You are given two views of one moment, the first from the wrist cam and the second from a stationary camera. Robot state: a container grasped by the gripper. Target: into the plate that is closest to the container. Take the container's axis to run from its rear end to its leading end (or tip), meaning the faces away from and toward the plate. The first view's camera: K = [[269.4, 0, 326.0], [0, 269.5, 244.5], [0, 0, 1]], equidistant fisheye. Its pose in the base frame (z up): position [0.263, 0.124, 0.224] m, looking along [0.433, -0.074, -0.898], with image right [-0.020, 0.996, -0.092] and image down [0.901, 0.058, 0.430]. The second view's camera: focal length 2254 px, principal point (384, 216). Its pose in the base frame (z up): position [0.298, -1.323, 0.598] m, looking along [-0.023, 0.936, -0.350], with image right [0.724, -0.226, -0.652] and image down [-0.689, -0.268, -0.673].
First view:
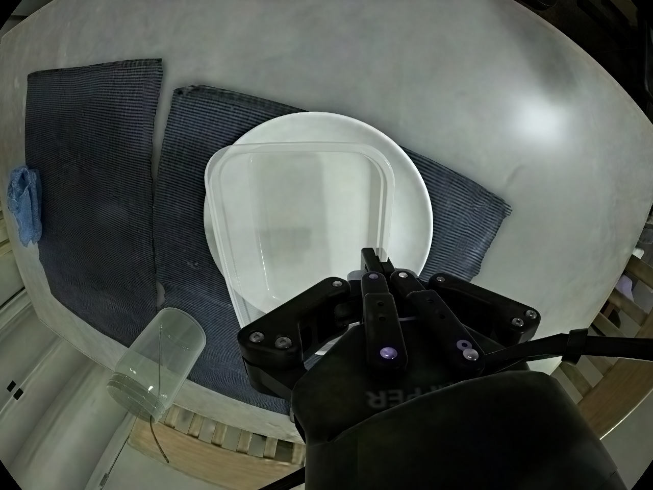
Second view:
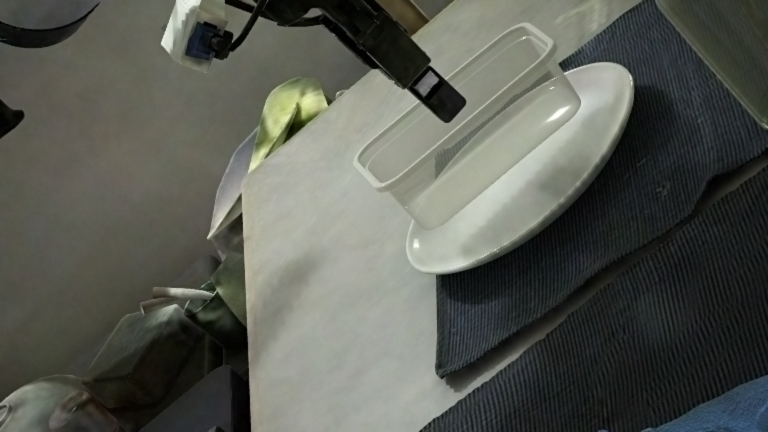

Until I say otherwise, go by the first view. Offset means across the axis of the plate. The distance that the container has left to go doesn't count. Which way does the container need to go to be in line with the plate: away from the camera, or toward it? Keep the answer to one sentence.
It needs to go away from the camera.
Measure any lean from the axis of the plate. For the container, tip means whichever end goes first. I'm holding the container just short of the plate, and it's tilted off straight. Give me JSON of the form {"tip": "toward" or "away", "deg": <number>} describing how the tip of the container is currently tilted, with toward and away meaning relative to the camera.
{"tip": "toward", "deg": 4.2}
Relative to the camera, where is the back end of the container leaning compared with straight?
Away from the camera
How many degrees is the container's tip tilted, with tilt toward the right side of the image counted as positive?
-2.3°
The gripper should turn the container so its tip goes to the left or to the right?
So the tip goes to the right.
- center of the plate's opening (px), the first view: (313, 238)
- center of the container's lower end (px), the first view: (312, 236)
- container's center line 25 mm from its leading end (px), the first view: (307, 254)
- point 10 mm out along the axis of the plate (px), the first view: (311, 243)
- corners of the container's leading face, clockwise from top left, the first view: (251, 148), (370, 147), (360, 305), (271, 300)
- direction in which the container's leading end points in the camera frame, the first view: [0.08, -0.50, 0.86]
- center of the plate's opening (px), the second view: (517, 164)
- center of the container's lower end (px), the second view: (495, 157)
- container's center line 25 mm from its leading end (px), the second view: (473, 130)
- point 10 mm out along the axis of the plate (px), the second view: (508, 154)
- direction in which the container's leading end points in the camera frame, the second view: [0.59, 0.73, 0.33]
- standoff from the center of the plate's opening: 15 mm
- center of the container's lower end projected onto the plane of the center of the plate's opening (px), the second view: (508, 172)
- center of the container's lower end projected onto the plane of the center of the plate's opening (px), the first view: (314, 229)
